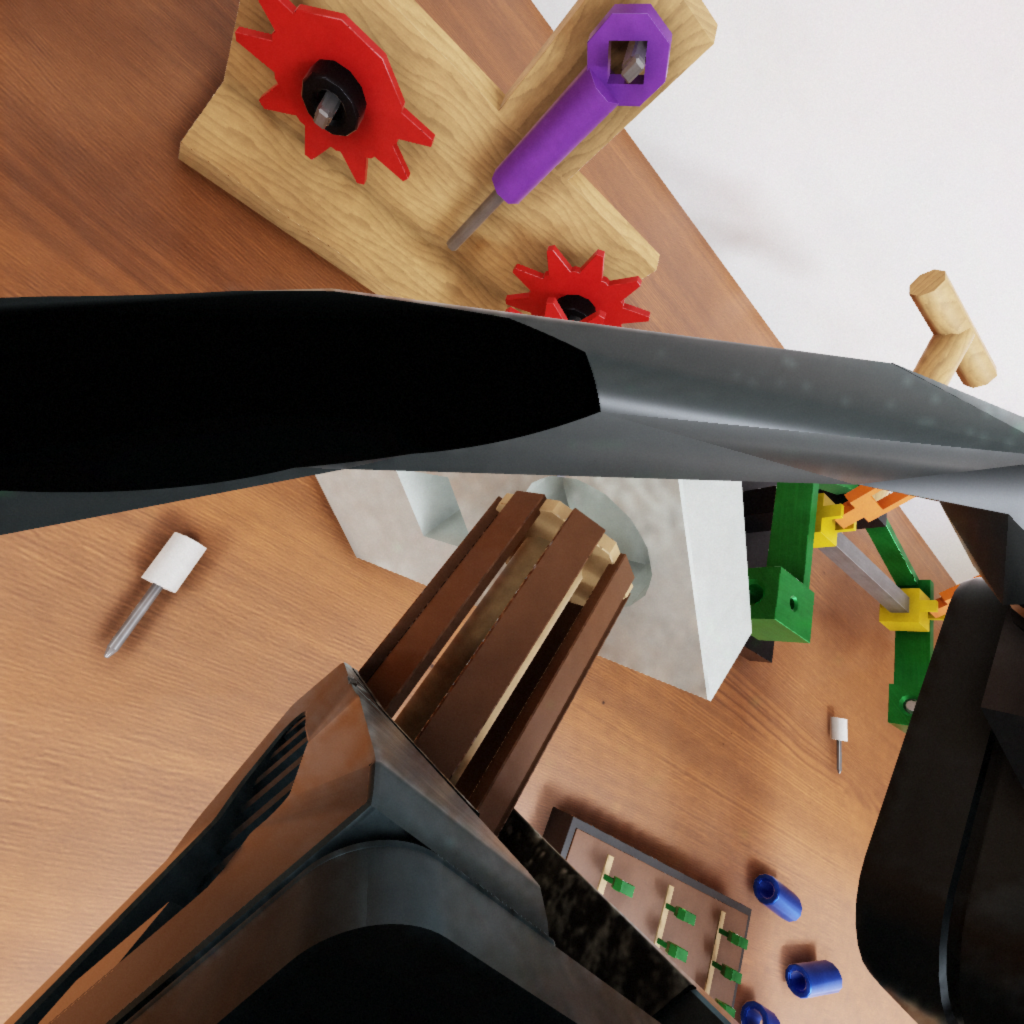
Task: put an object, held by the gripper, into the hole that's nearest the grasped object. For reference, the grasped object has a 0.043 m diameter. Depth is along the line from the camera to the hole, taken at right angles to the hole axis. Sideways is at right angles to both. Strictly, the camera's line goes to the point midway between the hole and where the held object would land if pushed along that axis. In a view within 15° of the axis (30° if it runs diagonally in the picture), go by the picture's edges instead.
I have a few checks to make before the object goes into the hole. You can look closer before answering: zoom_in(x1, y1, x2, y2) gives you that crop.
zoom_in(290, 320, 780, 810)
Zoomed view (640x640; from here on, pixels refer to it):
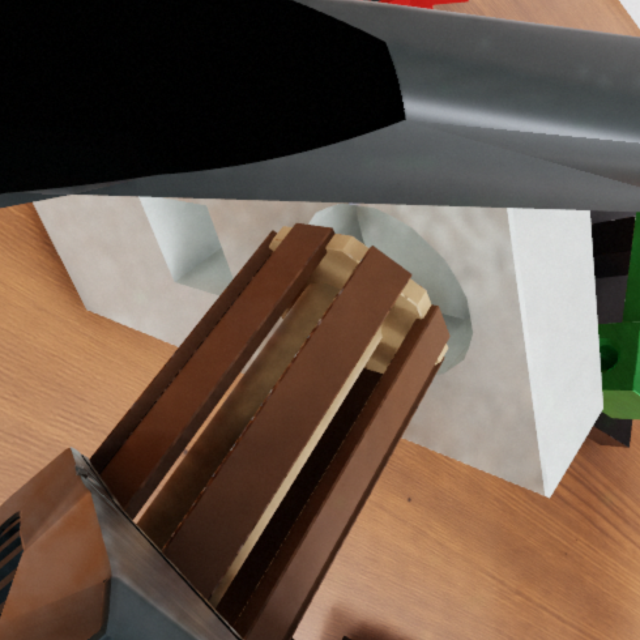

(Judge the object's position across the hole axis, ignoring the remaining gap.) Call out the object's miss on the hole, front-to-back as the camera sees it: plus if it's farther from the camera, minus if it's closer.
-4.1 mm

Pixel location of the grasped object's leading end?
(351, 300)

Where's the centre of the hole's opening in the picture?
(379, 293)

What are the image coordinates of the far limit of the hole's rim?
(338, 331)

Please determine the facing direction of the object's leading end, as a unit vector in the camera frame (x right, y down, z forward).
[0.53, -0.69, 0.49]

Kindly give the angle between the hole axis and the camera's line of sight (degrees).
52 degrees

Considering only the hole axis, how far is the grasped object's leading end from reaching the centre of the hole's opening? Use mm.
9.6 mm

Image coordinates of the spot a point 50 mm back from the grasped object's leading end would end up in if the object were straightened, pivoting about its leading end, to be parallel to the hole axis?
(172, 469)

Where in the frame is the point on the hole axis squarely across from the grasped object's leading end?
(353, 318)

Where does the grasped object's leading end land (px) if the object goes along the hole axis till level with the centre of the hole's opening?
(378, 275)
